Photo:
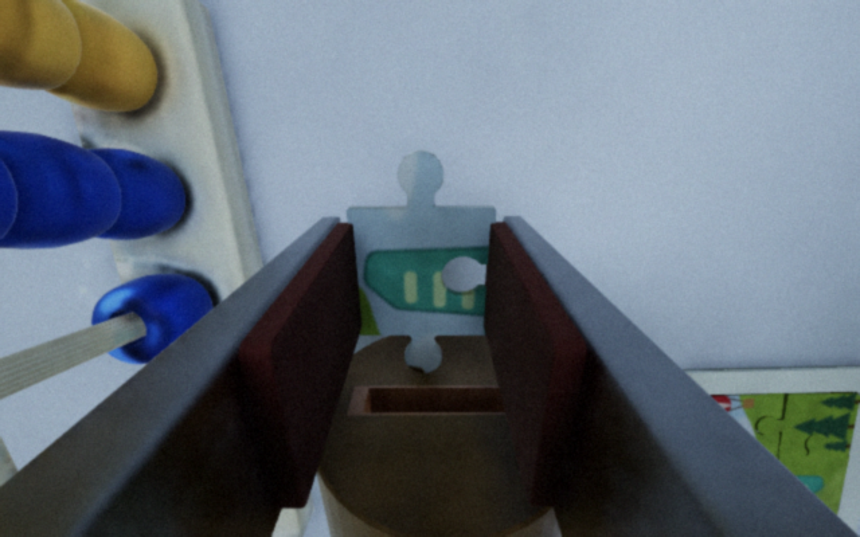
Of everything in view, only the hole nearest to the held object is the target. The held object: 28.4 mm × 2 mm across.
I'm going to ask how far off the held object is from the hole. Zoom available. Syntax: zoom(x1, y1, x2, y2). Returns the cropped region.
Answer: zoom(250, 90, 640, 480)
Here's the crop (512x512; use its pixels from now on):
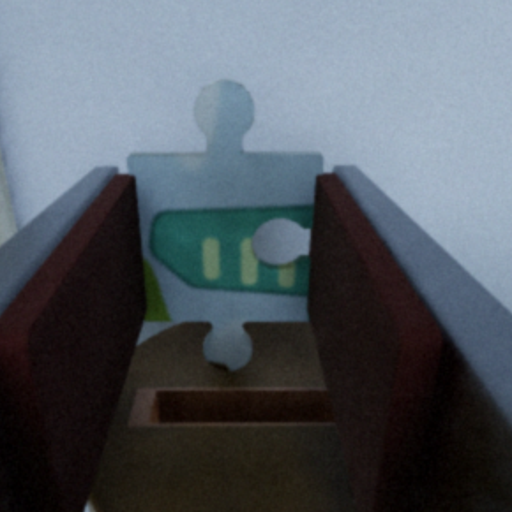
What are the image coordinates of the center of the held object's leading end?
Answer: x=228, y=367
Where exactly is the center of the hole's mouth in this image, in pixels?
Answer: x=255, y=405
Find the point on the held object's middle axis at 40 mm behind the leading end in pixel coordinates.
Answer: x=225, y=144
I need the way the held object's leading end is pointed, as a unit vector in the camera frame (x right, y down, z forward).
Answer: [0.00, 0.92, 0.40]
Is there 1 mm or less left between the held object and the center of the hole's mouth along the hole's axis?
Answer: yes
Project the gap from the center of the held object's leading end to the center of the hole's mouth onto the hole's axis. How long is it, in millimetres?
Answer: 0.6 mm
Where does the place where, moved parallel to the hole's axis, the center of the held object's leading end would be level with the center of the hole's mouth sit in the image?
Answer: x=228, y=370
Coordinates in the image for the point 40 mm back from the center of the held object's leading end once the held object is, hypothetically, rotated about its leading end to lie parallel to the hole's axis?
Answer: x=221, y=147
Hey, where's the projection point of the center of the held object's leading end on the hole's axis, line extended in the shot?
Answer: x=255, y=403
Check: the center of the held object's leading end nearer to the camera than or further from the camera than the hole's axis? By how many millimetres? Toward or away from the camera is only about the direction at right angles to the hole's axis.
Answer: further, 8.6 mm
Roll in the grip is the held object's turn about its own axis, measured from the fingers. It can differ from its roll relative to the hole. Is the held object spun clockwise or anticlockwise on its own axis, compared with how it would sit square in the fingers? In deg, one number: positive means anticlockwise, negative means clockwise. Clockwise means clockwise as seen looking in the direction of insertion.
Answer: -0.4
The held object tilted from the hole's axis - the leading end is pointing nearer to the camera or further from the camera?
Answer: nearer
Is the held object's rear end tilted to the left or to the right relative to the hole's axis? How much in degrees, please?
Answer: right, 0.6 degrees
